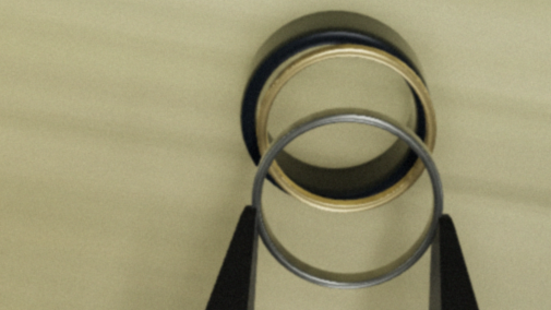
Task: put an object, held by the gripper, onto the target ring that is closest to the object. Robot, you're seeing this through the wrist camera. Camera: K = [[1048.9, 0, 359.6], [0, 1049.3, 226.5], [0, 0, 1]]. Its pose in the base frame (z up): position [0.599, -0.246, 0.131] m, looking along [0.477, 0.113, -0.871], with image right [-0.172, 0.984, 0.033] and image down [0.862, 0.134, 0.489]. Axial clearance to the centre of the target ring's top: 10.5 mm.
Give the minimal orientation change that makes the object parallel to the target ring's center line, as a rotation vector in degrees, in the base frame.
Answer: [-2, 4, 0]

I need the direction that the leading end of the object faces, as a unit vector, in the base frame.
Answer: [0.07, 0.04, -1.00]

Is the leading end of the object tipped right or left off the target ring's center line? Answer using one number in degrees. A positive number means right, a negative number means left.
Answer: 1.2

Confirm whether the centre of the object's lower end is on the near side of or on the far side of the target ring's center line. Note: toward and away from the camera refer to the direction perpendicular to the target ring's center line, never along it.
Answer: Far side

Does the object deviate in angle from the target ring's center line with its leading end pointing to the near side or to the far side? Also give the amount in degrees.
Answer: Far side, 4.6 degrees

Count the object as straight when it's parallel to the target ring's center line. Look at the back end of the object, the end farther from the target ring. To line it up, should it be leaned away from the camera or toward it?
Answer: Away

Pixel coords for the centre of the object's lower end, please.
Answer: (347, 196)

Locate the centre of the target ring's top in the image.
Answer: (347, 134)

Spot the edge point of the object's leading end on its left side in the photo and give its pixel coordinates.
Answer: (253, 200)

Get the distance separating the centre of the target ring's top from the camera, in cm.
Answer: 12.5 cm

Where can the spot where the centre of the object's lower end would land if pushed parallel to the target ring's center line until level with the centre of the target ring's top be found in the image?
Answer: (345, 155)

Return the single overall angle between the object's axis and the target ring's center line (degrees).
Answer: 4.7 degrees
